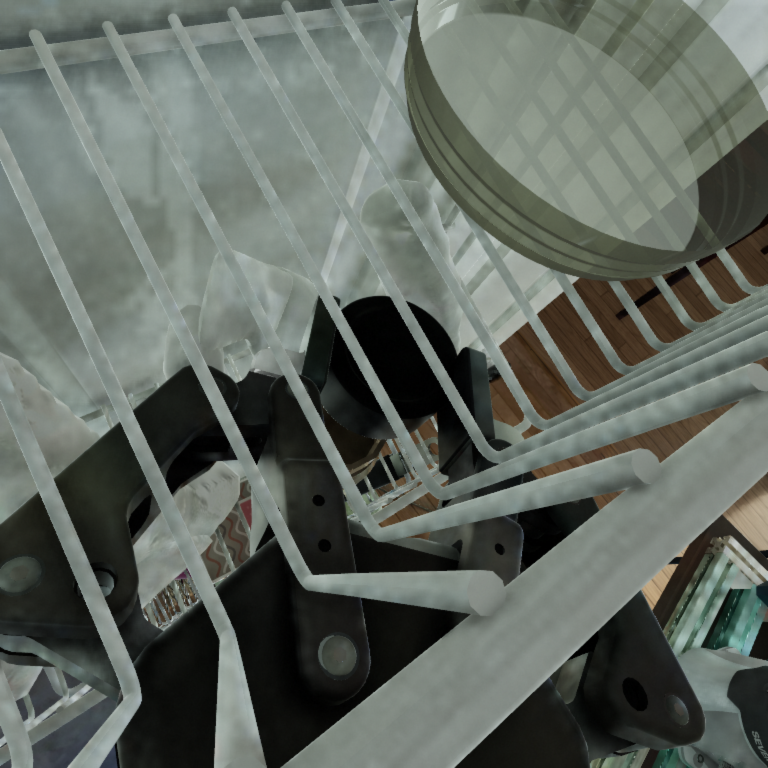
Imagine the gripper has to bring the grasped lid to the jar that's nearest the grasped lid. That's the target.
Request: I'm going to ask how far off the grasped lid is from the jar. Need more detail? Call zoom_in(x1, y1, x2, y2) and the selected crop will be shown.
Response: zoom_in(200, 230, 460, 490)
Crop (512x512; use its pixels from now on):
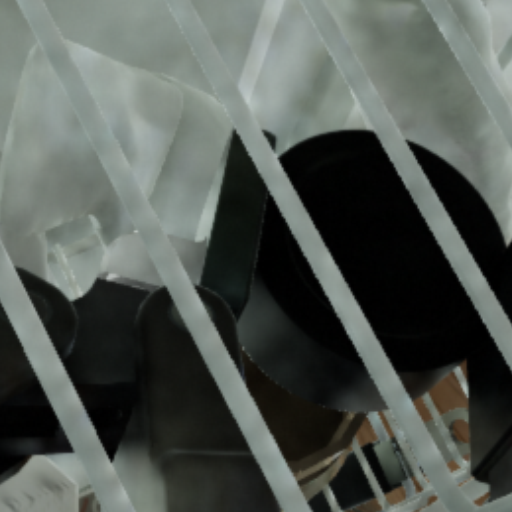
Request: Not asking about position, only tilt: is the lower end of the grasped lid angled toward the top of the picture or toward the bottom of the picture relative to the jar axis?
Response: Down
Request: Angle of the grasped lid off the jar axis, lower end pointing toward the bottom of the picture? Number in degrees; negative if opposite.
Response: +6
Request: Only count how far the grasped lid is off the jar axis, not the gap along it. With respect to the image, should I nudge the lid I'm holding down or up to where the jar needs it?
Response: down
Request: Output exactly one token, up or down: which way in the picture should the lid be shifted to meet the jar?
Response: down
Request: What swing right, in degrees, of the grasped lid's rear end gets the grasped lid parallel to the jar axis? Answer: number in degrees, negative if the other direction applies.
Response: -5
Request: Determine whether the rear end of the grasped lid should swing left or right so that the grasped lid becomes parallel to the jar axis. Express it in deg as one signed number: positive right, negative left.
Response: -5
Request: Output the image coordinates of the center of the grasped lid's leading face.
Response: (345, 293)
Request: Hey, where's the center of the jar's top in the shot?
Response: (275, 368)
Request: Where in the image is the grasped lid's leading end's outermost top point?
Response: (342, 186)
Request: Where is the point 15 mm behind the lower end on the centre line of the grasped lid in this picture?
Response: (377, 251)
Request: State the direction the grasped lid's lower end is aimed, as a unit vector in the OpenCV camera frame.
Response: [-0.35, 0.44, 0.82]
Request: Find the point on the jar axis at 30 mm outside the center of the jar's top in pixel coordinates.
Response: (312, 312)
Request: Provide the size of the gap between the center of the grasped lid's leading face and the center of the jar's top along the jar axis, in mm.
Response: 18.5 mm
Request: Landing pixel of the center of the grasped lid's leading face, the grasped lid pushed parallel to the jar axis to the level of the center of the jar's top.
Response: (320, 328)
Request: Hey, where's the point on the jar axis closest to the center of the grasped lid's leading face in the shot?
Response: (296, 336)
